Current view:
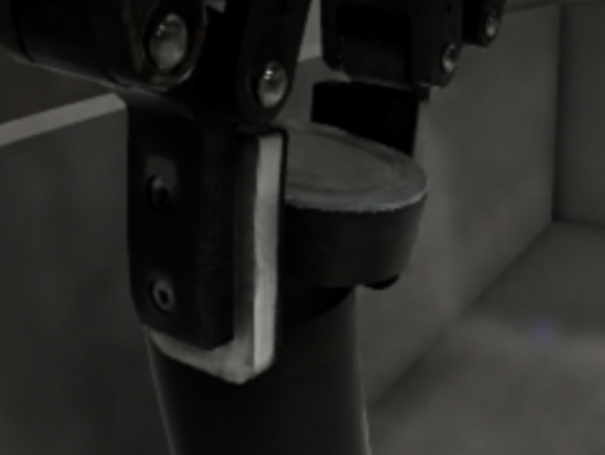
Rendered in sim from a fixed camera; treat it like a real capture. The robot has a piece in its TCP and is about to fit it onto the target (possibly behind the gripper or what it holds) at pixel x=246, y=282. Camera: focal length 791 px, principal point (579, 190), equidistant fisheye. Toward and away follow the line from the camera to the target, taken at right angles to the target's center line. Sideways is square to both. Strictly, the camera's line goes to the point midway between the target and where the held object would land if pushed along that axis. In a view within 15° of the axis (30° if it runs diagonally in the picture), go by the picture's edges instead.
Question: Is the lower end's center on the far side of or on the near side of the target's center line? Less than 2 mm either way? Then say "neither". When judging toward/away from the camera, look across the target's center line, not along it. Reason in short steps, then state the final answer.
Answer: Lower end at (295, 229), target at (246, 282)
Gap along the axis ≈ 12.7 mm
Pushed straight on, it lands at (301, 298)
Its miss has a component of 21.0 px to the near side
Scale that way ≈ 2.37 px/mm
Offset = 21.0 / 2.37 = 8.9 mm
=> Near side
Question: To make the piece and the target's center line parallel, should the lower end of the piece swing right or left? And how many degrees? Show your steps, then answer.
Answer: Lower end at (295, 229)
10 mm back along its center line: (305, 172)
If it were straight, that would be at (291, 170)
The difference has a component of 13.3 px right
At about 6.1 px/mm, that's 13.3 / 6.1 = 2.2 mm
Its rear end leans asin(2.2 / 10) = 13° that way, so its lower end points left
=> 13 deg right
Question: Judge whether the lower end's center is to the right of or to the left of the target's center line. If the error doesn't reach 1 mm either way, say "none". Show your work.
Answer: Lower end at (295, 229), target at (246, 282)
Gap along the axis ≈ 12.7 mm
Pushed straight on, it lands at (301, 298)
Its miss has a component of 53.5 px right
Scale that way ≈ 5.58 px/mm
Offset = 53.5 / 5.58 = 9.6 mm
=> Right
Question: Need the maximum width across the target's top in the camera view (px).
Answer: 215
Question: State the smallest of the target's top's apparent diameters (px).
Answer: 91
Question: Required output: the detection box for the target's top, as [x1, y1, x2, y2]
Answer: [139, 241, 354, 335]
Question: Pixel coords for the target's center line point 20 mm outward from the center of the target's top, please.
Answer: (235, 175)
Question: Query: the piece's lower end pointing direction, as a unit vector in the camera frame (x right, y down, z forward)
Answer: [-0.27, 0.92, 0.27]
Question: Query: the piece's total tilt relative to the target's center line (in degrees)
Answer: 13
